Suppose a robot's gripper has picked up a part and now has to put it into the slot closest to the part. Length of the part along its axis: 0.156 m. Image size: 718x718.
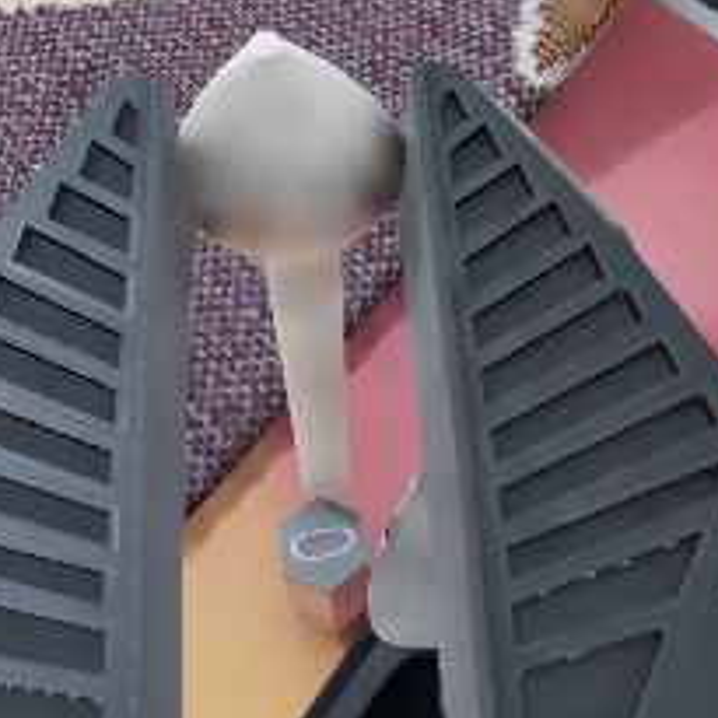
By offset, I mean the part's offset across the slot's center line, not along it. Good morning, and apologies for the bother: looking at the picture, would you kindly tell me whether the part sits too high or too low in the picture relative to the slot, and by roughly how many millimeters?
Too high, by 9.4 mm
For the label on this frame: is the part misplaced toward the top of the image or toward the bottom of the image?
Top
